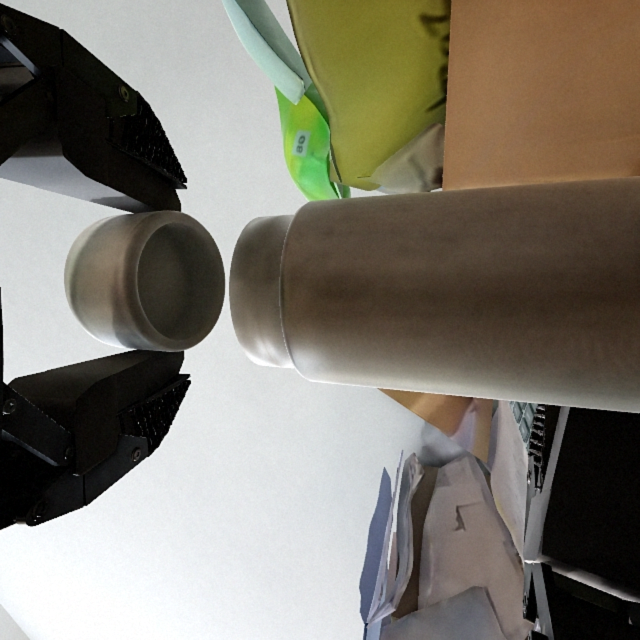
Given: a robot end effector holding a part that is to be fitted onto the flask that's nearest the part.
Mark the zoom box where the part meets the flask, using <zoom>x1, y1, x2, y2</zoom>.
<zoom>0, 120, 350, 470</zoom>
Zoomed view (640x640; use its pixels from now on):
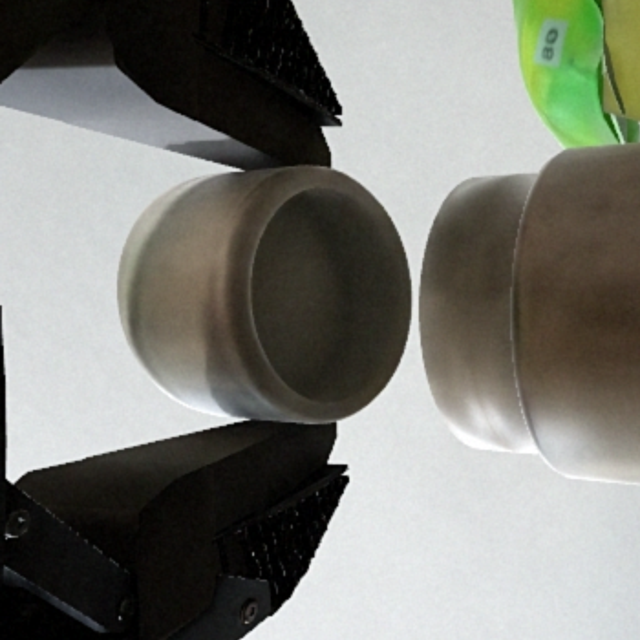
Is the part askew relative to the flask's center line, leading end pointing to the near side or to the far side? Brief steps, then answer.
Leading end at (340, 297)
30 mm back along its center line: (246, 296)
If it were straight, that would be at (244, 297)
The difference has a component of 2.7 px to the far side
At about 3.14 px/mm, that's 2.7 / 3.14 = 0.9 mm
Its back end leans asin(0.9 / 30) = 2° that way, so its leading end points to the near side
Answer: near side
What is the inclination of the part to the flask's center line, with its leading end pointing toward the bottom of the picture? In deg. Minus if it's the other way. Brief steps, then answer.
Leading end at (340, 297)
30 mm back along its center line: (246, 296)
If it were straight, that would be at (244, 297)
The difference has a component of 1.2 px toward the top of the picture
At about 3.89 px/mm, that's 1.2 / 3.89 = 0.3 mm
Its back end leans asin(0.3 / 30) = 1° that way, so its leading end points toward the bottom of the picture
Answer: 1
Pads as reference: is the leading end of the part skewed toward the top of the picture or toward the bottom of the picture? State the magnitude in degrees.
1° up
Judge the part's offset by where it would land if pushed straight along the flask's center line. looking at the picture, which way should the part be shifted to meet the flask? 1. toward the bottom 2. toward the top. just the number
1
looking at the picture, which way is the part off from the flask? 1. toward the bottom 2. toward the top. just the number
2
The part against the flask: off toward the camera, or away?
away
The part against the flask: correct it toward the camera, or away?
toward the camera
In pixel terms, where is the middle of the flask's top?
(490, 315)
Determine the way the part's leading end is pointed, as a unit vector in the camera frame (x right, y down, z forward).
[0.94, 0.04, -0.35]
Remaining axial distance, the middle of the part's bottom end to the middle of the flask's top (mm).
47.2 mm
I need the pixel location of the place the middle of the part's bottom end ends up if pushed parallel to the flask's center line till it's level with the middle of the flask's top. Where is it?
(516, 295)
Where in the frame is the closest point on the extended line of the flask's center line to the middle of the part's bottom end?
(301, 314)
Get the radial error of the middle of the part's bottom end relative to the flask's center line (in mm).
13.5
